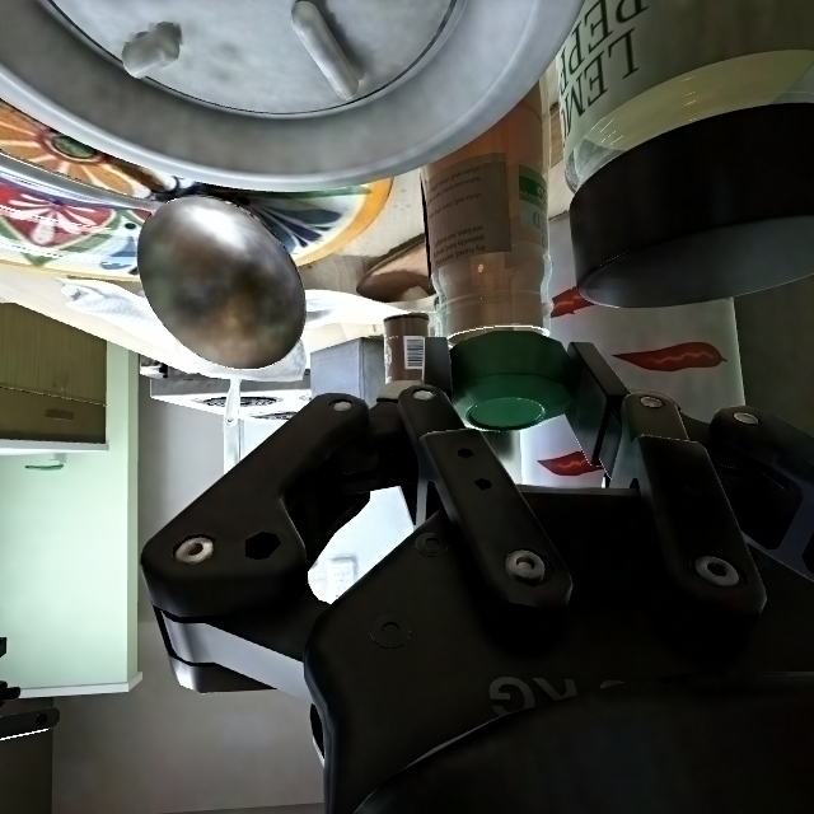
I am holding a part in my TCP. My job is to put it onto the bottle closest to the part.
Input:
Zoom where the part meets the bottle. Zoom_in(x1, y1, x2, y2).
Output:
zoom_in(370, 250, 590, 470)
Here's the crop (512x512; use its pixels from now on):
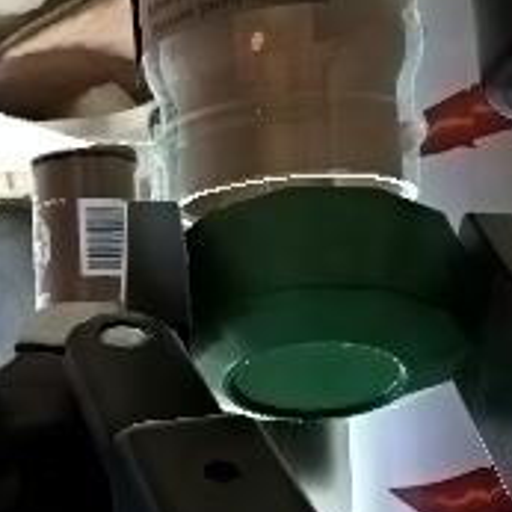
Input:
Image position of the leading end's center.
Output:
(309, 268)
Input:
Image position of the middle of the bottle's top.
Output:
(291, 205)
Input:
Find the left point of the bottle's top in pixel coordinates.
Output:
(165, 216)
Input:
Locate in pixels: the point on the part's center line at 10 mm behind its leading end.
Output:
(313, 333)
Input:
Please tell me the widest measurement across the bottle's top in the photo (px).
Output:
258
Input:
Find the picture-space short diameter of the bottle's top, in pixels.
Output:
54
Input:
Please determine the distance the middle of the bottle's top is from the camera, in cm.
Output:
17.0 cm
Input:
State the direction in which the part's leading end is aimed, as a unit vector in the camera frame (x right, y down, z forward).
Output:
[0.03, -0.90, 0.44]
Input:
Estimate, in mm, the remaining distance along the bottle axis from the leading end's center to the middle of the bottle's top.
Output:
9 mm
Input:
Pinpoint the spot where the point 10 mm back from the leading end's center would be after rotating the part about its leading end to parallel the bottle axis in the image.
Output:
(313, 341)
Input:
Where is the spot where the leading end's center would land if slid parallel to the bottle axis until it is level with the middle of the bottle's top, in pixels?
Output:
(304, 204)
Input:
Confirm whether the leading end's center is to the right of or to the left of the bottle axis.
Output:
Right
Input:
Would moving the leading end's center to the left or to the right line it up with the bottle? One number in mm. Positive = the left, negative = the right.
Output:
+2
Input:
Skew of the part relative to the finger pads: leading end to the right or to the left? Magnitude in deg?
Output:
0.5 deg left
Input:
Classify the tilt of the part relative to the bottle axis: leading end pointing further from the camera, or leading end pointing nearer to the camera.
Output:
Further
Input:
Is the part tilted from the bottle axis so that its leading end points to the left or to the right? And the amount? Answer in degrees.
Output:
0.1 deg right
